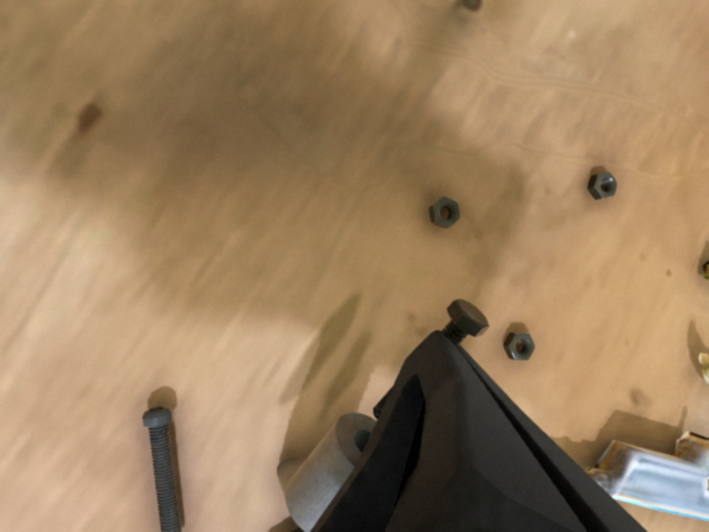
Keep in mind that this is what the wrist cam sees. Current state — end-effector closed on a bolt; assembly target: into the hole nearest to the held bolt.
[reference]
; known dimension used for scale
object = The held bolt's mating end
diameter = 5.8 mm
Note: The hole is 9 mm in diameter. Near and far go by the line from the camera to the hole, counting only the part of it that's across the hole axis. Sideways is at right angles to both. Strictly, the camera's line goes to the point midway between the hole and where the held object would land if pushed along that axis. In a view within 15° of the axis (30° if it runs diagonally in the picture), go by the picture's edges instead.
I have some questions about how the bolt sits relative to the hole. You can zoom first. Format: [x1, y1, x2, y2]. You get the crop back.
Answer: [310, 340, 430, 460]
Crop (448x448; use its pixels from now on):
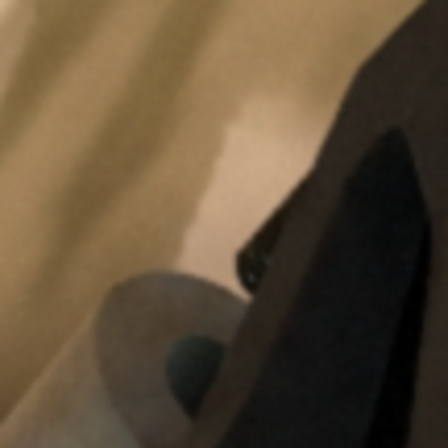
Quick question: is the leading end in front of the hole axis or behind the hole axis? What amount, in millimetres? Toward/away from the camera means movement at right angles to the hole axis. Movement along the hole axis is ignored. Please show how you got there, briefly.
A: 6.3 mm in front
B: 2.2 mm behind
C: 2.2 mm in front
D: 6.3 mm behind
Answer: Leading end at (263, 282), hole at (218, 388)
Gap along the axis ≈ 5.0 mm
Pushed straight in, it lands at (228, 323)
Its miss has a component of 53.4 px away from the viewer
Scale that way ≈ 8.49 px/mm
Offset = 53.4 / 8.49 = 6.3 mm
Answer: D
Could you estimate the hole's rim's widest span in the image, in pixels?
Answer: 129
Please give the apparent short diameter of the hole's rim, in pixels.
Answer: 80
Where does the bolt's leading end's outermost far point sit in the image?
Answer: (277, 266)
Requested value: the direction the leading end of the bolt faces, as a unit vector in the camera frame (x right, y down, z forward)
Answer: [-0.55, 0.75, 0.38]
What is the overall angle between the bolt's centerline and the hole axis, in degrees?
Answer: 3
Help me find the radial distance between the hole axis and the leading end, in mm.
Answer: 6.8
